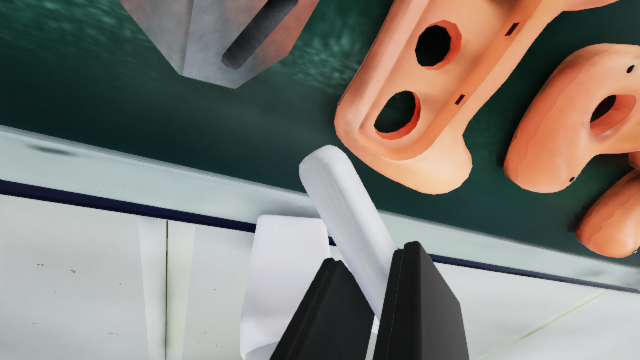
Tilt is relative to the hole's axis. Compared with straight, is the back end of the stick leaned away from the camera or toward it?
Toward the camera
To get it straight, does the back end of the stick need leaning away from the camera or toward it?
Away from the camera
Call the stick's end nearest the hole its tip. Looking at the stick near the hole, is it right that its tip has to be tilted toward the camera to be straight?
Yes
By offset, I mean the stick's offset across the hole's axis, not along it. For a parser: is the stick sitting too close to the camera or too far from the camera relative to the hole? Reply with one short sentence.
It is too far from the camera.
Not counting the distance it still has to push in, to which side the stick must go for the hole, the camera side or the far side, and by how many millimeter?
To the camera side, 13.0 mm.
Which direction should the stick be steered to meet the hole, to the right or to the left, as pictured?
It should be steered to the right.
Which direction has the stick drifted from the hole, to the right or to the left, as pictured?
It has drifted to the left.
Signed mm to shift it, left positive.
-8.3 mm
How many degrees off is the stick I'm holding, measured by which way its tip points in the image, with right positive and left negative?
10°
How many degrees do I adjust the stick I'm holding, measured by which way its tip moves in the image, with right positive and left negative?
-10°
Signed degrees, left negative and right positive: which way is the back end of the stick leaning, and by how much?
-10°
